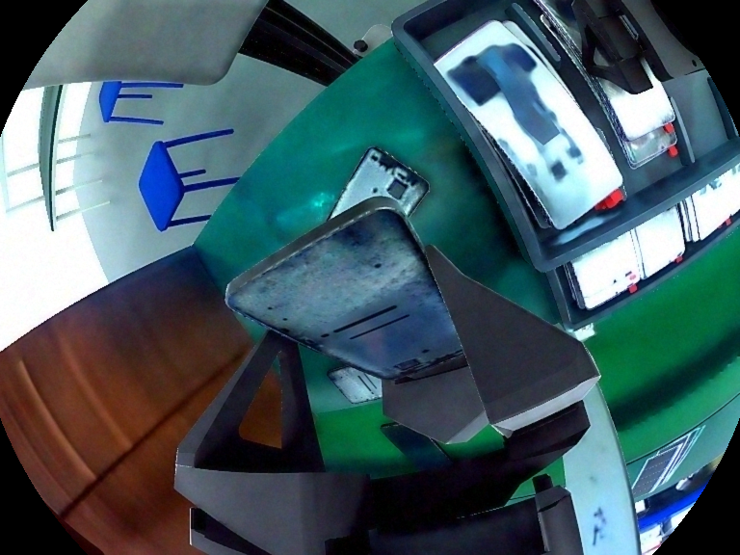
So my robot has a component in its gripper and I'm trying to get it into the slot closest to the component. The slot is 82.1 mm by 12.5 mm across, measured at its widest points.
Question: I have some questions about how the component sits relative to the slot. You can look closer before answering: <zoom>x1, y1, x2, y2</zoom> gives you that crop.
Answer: <zoom>210, 200, 560, 550</zoom>
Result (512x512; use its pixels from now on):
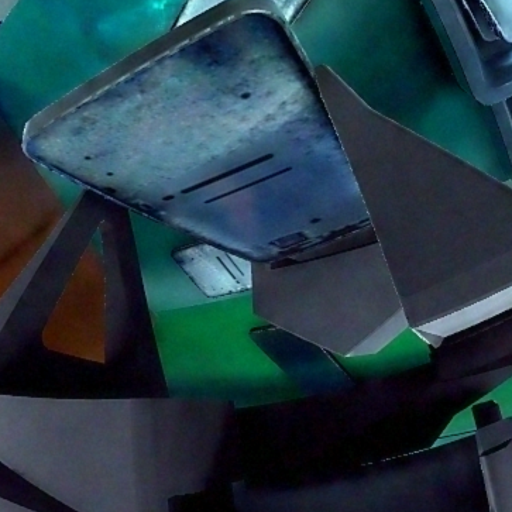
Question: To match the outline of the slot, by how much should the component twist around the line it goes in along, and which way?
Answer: Clockwise, 8°.
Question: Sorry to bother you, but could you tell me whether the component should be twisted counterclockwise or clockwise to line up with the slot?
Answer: Clockwise
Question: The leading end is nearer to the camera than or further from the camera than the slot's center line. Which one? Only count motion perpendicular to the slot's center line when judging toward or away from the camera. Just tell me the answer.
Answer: Further
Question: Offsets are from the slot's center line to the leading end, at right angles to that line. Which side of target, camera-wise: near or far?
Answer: Far.
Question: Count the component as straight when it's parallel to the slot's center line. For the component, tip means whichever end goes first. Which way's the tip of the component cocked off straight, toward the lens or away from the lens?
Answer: Away
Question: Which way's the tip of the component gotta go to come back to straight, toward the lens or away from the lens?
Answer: Toward
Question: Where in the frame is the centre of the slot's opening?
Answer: (331, 244)
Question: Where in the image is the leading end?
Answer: (322, 238)
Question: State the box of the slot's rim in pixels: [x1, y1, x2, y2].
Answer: [269, 213, 402, 270]
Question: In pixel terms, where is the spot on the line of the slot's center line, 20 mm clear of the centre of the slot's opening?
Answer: (315, 236)
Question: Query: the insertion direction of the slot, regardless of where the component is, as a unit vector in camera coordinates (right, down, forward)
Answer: [0.60, 0.47, 0.65]
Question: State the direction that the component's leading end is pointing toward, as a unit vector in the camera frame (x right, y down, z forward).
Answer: [0.46, 0.48, 0.75]
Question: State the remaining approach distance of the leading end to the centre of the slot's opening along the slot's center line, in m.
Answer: 0.008 m
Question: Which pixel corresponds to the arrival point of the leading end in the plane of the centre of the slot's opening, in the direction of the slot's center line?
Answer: (328, 242)
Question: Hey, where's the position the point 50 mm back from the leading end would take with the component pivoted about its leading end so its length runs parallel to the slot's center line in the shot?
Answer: (274, 213)
